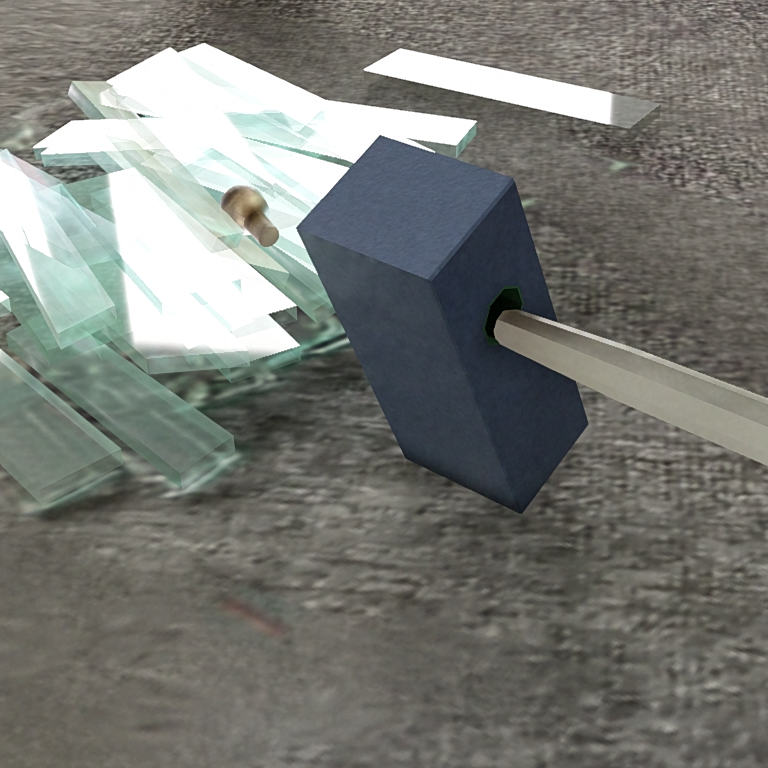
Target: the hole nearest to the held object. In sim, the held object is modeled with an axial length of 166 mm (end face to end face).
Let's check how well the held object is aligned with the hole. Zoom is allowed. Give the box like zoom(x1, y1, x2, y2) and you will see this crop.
zoom(440, 200, 640, 400)
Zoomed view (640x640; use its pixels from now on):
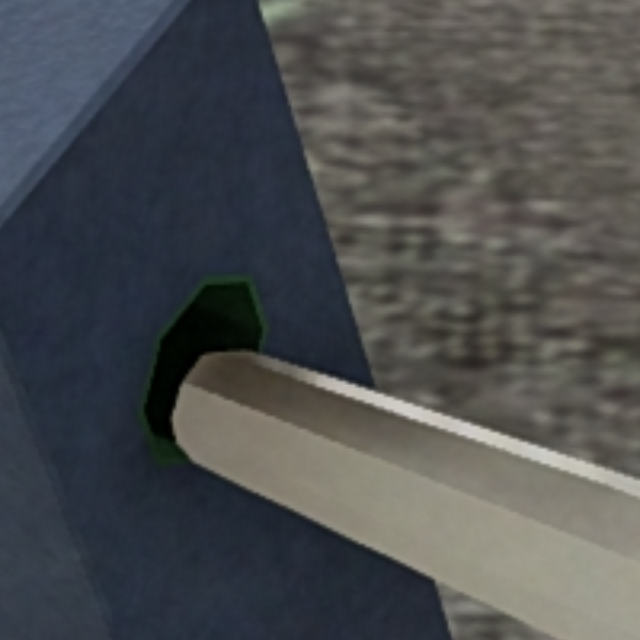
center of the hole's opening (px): [204, 370]
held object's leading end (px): [198, 397]
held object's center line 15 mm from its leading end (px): [414, 484]
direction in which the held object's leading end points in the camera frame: [-0.81, -0.36, 0.47]
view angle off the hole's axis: 59.1°
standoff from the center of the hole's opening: 0.0008 m
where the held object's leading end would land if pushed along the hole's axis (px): [188, 393]
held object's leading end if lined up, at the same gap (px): [214, 374]
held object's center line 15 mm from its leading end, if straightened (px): [403, 479]

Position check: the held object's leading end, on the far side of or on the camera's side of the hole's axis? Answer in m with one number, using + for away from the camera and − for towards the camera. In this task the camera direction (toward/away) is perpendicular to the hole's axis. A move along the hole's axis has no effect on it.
-0.0007

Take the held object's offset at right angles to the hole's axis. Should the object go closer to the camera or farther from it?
Farther

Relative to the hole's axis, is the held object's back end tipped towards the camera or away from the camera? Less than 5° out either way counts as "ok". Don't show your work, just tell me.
away

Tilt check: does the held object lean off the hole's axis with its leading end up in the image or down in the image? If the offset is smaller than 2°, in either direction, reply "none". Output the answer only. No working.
none

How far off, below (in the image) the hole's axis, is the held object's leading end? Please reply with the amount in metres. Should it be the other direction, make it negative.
0.0016

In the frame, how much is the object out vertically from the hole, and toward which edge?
1.6 mm, toward the bottom edge
